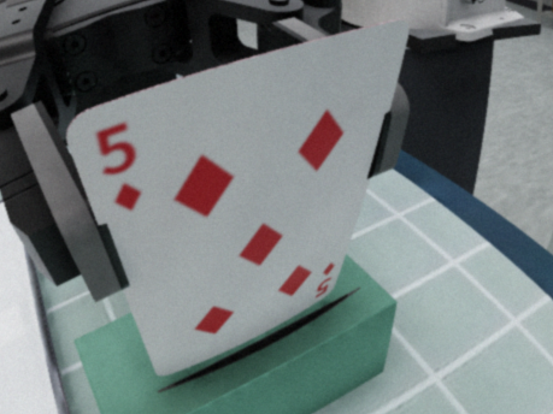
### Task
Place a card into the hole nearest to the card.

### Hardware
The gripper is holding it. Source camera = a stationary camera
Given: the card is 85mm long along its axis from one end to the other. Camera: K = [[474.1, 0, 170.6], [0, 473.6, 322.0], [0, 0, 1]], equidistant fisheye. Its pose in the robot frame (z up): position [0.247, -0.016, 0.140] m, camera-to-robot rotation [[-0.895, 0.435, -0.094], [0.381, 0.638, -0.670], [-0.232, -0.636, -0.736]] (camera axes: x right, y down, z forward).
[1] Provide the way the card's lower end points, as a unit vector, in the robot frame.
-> [0.01, -0.27, -0.96]

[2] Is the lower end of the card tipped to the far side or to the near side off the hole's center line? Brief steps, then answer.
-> Lower end at (251, 335)
50 mm back along its center line: (261, 218)
If it were straight, that would be at (222, 180)
The difference has a component of 35.7 px to the near side
At about 3.0 px/mm, that's 35.7 / 3.0 = 11.9 mm
Its top leans asin(11.9 / 50) = 14° that way, so its lower end points to the far side
Answer: far side

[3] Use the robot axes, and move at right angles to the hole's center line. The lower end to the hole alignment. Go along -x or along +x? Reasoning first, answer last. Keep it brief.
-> Move right ≈ 4.3 mm, along [-0.92, 0.40, 0.00]
Move to the far side ≈ -0.9 mm, along [-0.40, -0.92, 0.00]
x: 4.3 × -0.92 + -0.9 × -0.4 = -3.6 mm
Answer: -x

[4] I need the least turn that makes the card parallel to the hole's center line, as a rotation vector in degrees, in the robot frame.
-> [15, 1, 0]

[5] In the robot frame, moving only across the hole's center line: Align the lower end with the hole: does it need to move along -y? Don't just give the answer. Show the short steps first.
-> Move right ≈ 4.3 mm, along [-0.92, 0.40, 0.00]
Move to the far side ≈ -0.9 mm, along [-0.40, -0.92, 0.00]
y: 4.3 × 0.4 + -0.9 × -0.92 = 2.5 mm
Answer: no

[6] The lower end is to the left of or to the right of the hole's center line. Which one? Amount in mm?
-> left, 4.3 mm

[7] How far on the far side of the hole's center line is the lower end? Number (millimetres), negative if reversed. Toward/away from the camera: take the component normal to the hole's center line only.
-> 0.9

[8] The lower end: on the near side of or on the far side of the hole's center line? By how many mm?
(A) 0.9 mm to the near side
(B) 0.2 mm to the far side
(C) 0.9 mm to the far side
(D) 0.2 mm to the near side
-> C

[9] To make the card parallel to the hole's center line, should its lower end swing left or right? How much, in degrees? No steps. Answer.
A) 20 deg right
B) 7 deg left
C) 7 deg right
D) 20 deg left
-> C
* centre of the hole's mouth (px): (268, 340)
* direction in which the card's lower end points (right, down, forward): [0.11, 0.45, 0.89]
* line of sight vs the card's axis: 25 deg
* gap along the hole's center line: 2.2 mm
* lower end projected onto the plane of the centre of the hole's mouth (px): (252, 340)
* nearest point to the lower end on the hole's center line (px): (267, 335)
